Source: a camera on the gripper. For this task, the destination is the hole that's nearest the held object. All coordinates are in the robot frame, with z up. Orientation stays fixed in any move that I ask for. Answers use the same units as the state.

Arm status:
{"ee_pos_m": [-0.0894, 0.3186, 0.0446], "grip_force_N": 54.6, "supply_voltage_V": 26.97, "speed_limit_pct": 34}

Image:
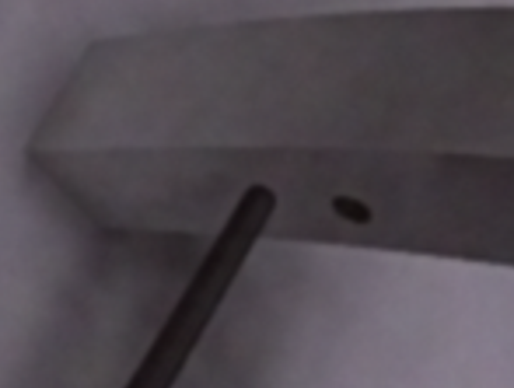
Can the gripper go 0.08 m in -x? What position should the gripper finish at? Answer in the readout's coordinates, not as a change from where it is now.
[-0.1694, 0.3186, 0.0446]
